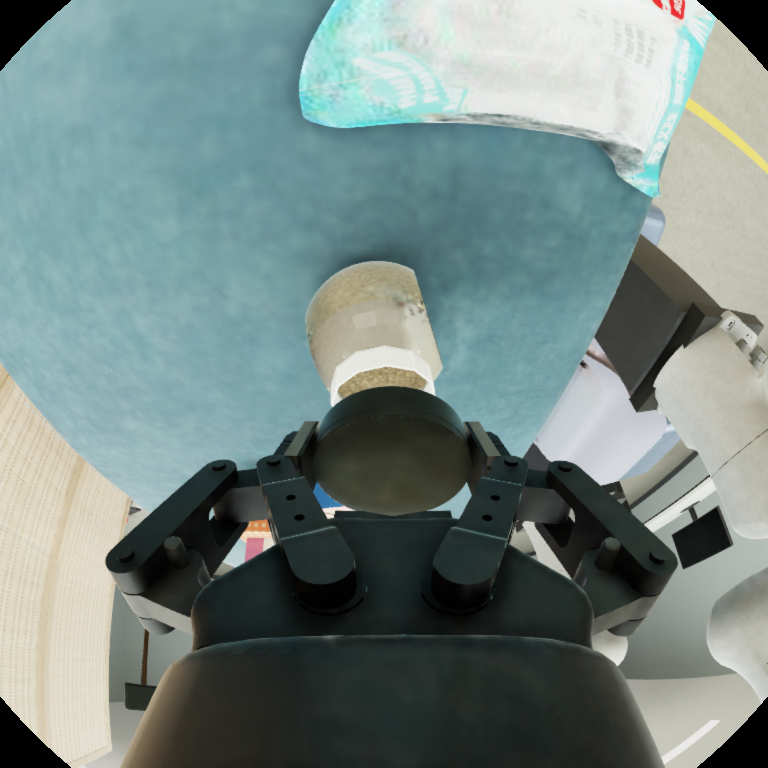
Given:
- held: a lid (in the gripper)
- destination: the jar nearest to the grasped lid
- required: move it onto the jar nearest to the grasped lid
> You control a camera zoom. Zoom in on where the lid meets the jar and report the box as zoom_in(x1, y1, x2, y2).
zoom_in(190, 240, 540, 590)
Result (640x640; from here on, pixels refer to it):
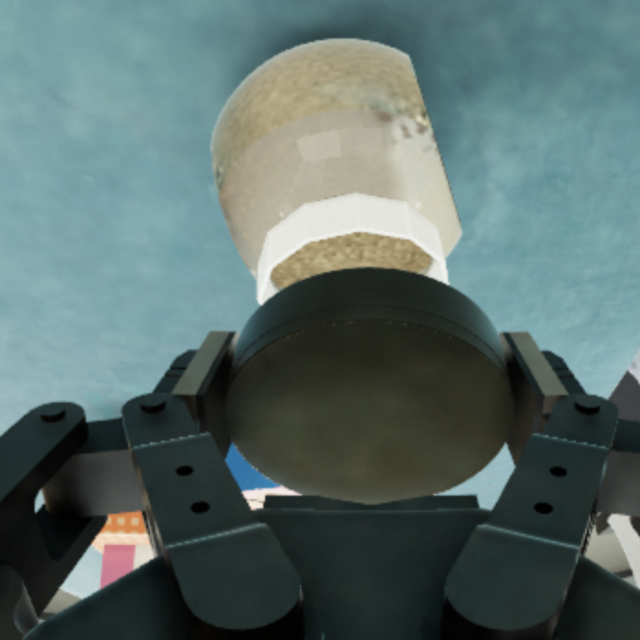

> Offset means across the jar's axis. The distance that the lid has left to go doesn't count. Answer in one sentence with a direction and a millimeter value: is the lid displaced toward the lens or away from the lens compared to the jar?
It is displaced 18 mm toward the lens.

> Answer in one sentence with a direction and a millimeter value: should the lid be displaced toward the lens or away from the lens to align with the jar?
It should be displaced 18 mm away from the lens.

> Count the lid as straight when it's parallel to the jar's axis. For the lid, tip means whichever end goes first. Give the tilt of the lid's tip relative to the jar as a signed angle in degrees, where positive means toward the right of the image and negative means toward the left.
+5°

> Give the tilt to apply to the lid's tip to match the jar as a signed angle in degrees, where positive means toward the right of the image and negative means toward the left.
-5°

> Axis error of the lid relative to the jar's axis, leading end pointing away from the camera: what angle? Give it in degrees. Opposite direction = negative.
13

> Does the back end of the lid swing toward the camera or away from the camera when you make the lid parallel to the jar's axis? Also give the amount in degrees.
13° away
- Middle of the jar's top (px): (355, 296)
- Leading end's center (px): (369, 375)
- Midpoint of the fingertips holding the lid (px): (369, 370)
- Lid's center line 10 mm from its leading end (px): (369, 406)
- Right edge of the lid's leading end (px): (503, 366)
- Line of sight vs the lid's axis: 46°
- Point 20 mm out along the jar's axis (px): (361, 351)
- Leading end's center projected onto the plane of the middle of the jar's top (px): (355, 256)
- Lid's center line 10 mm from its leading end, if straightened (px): (373, 411)
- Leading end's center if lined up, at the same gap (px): (367, 410)
